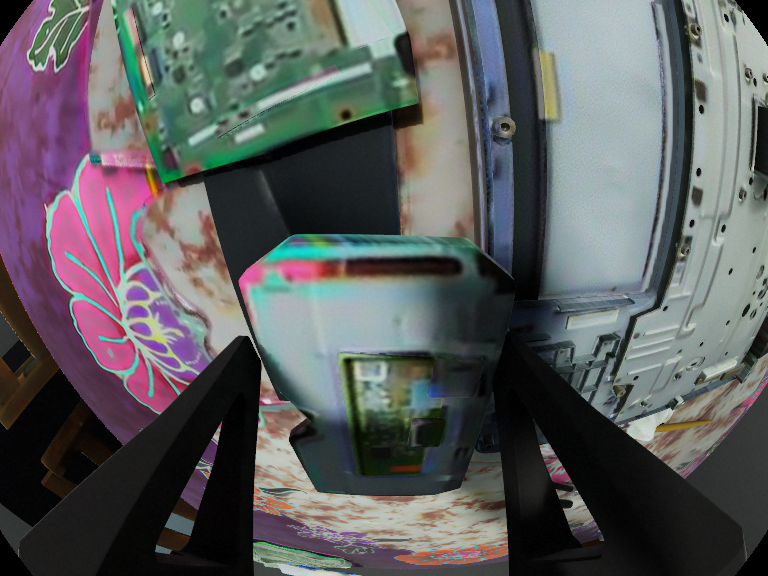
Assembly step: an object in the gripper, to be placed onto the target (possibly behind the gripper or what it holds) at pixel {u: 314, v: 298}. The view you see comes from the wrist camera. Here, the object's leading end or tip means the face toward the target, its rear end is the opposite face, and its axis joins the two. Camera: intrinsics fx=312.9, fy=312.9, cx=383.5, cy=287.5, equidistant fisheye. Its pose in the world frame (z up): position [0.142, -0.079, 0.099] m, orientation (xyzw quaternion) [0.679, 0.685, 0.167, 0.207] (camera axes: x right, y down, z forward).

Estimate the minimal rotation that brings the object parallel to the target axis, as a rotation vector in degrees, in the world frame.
[2, 4, 0]

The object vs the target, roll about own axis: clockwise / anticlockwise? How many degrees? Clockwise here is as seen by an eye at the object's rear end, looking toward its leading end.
Clockwise, 3.6°

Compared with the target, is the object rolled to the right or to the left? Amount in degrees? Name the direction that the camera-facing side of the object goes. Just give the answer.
Right, 3.6°

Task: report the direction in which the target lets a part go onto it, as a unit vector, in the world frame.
[0.00, 0.00, -1.00]

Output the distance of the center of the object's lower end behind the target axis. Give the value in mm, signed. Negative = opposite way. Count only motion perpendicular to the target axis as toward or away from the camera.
14.2

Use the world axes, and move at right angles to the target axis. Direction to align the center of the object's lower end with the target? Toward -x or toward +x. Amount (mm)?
-x, 21.5 mm

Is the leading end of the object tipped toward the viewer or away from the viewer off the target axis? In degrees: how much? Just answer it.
Away, 4.3°

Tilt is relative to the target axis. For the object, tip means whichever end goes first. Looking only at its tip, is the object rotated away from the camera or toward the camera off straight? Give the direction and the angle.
Away from the camera, 4.3°

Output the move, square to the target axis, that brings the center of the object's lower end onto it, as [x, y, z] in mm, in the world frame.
[-21.5, -26.4, 0.0]

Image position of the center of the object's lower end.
[380, 407]

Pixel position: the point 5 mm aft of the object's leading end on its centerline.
[379, 419]

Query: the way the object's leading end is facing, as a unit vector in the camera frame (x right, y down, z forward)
[0.02, -0.45, 0.89]

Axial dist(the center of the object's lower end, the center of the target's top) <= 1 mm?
No

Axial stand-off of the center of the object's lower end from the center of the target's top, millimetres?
31.7 mm

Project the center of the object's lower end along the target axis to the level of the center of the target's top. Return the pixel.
[385, 345]

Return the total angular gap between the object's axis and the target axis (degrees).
4.5°
